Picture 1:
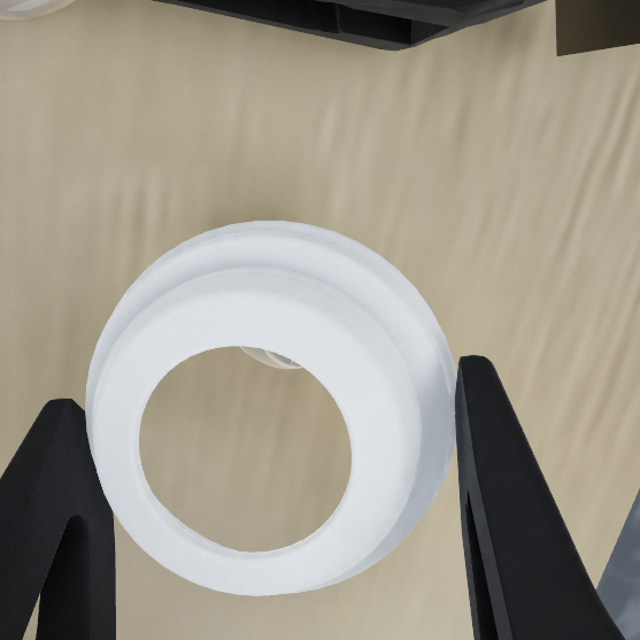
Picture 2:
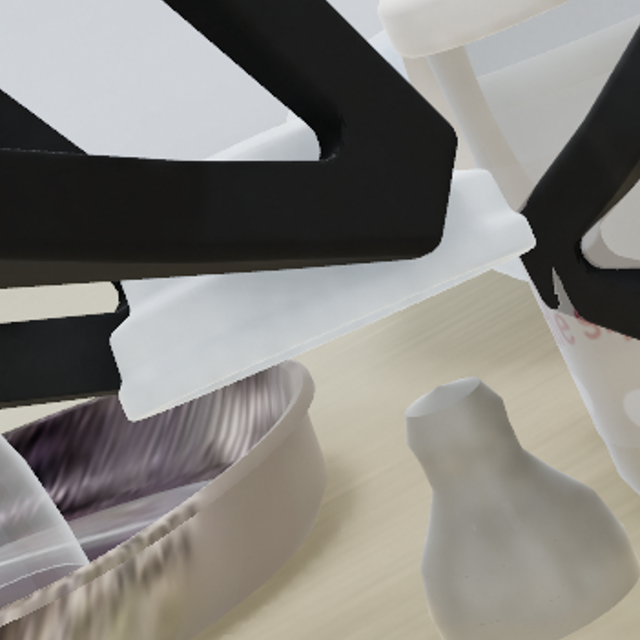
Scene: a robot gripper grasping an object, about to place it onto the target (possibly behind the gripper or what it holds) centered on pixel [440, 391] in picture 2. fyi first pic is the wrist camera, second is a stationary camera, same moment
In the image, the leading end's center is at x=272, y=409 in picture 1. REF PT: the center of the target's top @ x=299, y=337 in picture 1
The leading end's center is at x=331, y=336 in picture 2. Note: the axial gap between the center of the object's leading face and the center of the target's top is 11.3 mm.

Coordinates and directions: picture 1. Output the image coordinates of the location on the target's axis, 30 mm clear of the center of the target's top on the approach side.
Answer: x=319, y=408

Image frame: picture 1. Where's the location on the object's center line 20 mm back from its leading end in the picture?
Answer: x=246, y=448

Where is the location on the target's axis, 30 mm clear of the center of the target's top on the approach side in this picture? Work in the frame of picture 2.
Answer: x=330, y=162

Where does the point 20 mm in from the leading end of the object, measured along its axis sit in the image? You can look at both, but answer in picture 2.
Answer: x=264, y=180

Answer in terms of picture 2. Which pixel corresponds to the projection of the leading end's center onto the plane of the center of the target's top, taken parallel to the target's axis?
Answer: x=372, y=421

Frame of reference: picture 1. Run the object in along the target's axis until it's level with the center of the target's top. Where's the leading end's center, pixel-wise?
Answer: x=268, y=383

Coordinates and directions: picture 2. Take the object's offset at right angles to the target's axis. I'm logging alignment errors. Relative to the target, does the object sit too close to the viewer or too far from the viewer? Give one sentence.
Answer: It sits too far from the viewer.

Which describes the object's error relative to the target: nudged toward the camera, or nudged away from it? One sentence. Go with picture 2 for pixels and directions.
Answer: It's nudged away from the camera.

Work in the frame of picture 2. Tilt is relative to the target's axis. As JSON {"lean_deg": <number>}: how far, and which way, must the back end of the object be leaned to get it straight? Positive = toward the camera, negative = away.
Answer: {"lean_deg": 13}

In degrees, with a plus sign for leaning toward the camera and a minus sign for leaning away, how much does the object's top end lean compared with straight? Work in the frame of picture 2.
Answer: -13°

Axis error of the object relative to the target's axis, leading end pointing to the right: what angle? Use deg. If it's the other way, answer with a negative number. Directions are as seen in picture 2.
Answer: -2

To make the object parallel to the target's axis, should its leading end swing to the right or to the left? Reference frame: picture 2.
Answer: Right
